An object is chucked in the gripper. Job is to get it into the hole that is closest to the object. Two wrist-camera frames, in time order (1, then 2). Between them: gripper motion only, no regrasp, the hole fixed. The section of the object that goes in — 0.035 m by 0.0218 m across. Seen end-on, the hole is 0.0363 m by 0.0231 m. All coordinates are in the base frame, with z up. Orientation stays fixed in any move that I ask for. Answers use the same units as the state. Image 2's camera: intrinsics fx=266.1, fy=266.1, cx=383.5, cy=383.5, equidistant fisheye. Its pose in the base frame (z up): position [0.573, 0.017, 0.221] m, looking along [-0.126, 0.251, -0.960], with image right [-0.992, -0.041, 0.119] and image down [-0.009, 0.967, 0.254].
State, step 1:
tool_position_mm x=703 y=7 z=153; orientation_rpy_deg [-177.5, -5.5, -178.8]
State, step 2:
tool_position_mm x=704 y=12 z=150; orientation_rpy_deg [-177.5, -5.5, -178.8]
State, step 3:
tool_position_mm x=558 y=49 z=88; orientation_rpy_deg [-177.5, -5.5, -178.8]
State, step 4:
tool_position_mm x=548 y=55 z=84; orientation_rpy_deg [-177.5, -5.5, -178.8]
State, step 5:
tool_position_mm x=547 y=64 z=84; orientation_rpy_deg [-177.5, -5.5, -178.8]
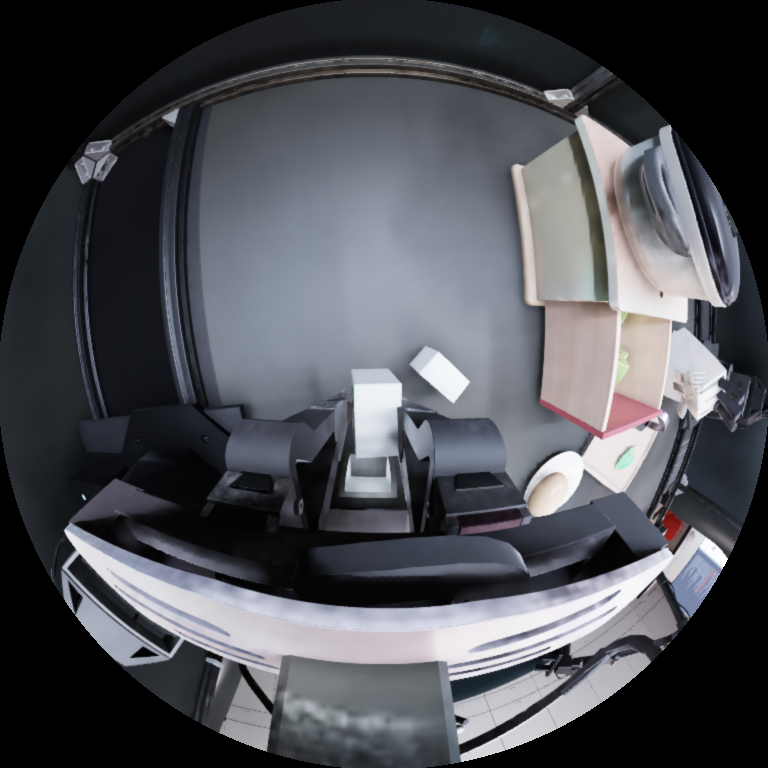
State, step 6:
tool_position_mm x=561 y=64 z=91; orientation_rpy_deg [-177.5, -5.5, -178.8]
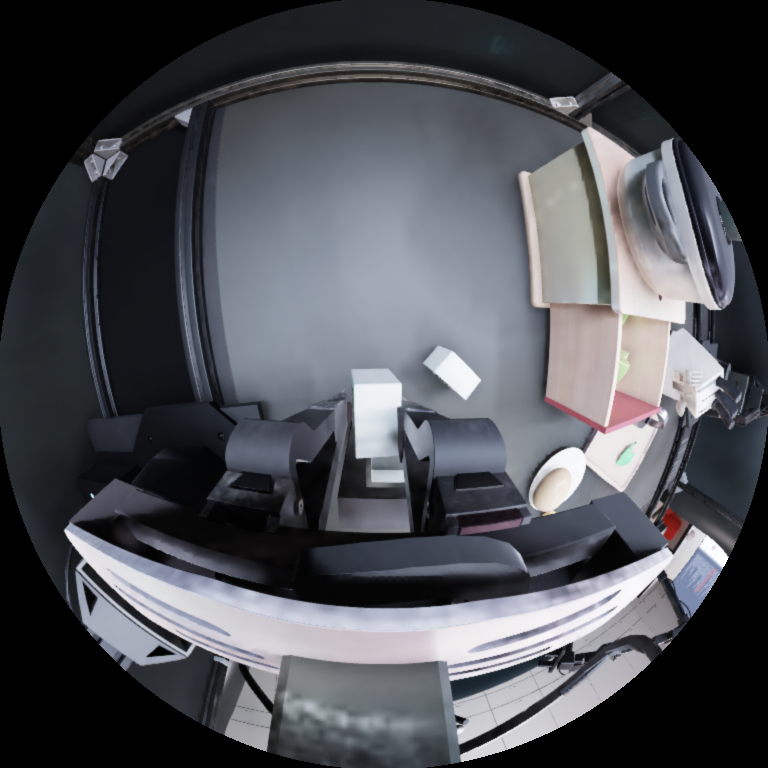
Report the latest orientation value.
[-177.5, -5.5, -178.8]

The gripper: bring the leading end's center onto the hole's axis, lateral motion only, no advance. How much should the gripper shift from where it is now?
x=-11 y=0 z=-1

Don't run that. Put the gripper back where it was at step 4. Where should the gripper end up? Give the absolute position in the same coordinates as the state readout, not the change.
x=548 y=55 z=84
